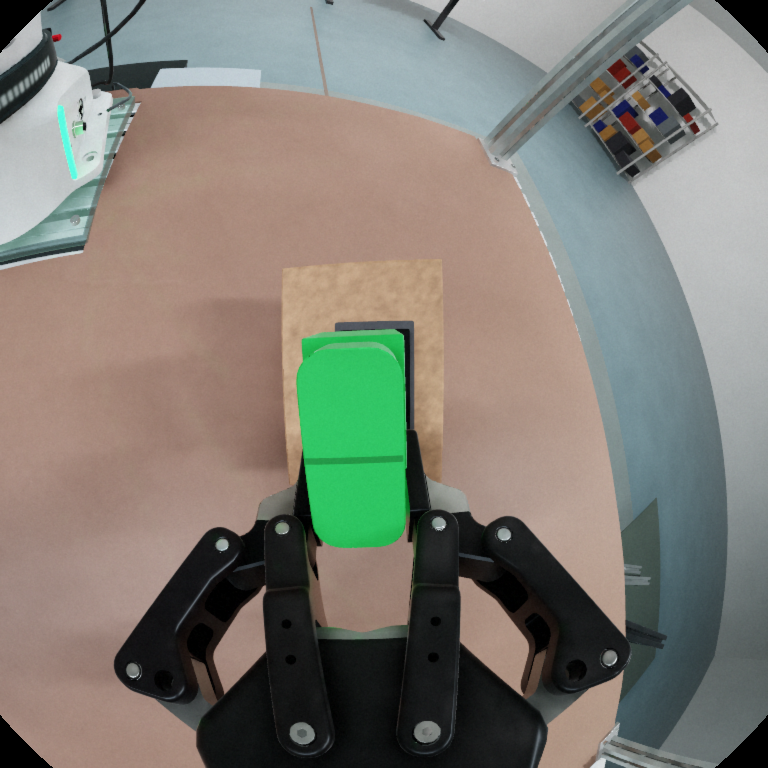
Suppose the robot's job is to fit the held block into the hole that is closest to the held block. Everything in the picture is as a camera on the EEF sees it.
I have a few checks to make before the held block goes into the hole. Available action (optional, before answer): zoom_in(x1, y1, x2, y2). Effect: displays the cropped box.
zoom_in(230, 310, 500, 580)
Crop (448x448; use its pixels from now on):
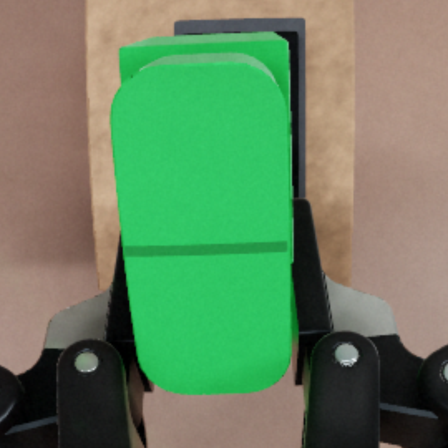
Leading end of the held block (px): (217, 159)
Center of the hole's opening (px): (239, 143)
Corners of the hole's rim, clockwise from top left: (180, 33), (298, 31), (298, 250), (185, 246)
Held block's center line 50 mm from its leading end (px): (207, 234)
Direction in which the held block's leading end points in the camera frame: [-0.03, -0.19, 0.98]

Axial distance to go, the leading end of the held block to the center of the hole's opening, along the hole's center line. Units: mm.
Unclear from nearly end-on: probably 19 to 38 mm. A side view would settle it.
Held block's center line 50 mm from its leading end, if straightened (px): (156, 206)
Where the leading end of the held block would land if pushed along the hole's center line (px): (239, 142)
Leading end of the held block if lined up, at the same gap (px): (217, 160)

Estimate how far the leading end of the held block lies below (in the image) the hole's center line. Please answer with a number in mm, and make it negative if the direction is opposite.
-0.1

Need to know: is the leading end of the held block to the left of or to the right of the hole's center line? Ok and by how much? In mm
0.0 mm

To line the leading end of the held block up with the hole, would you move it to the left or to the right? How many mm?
0.0 mm

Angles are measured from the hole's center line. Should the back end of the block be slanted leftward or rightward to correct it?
It should be slanted leftward.

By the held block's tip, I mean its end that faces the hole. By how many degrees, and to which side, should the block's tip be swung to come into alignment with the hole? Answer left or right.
10 degrees, right

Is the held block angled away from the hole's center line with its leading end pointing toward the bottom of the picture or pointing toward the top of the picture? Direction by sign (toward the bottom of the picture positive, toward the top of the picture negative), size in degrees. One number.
-6
